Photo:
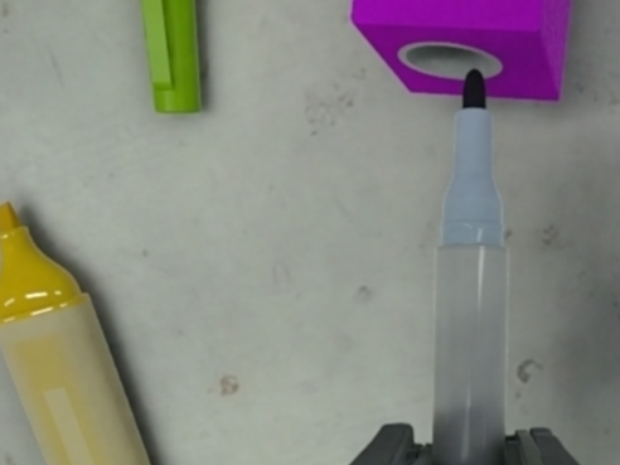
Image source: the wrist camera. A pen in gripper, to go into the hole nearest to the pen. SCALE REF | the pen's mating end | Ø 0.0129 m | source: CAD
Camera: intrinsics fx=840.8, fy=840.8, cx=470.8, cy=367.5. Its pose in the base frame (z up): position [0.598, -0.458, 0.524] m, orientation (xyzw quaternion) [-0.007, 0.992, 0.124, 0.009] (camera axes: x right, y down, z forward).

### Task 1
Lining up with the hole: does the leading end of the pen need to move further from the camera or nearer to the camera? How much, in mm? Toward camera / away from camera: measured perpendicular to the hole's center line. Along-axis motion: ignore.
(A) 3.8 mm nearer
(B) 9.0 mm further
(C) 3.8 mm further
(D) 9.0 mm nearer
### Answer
C
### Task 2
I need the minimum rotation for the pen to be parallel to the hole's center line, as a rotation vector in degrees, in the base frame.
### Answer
[0, 1, -6]
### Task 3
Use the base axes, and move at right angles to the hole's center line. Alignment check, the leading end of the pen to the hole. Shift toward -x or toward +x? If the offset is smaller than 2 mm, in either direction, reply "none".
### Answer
+x
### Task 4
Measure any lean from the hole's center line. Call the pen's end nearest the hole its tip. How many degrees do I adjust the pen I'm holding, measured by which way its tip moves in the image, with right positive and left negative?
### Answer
6°
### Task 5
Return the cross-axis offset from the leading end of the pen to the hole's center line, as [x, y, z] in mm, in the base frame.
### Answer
[4.6, 0.3, -3.5]
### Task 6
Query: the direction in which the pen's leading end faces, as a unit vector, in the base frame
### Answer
[0.00, -0.98, -0.21]
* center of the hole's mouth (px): (450, 61)
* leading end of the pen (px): (474, 69)
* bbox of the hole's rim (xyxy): [405, 45, 494, 76]
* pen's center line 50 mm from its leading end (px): (470, 355)
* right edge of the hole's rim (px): (494, 67)
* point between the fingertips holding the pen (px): (470, 417)
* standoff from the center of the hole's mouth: 1.9 mm
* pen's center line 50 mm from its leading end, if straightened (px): (442, 354)
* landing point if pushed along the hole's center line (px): (475, 58)
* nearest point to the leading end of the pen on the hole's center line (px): (449, 72)
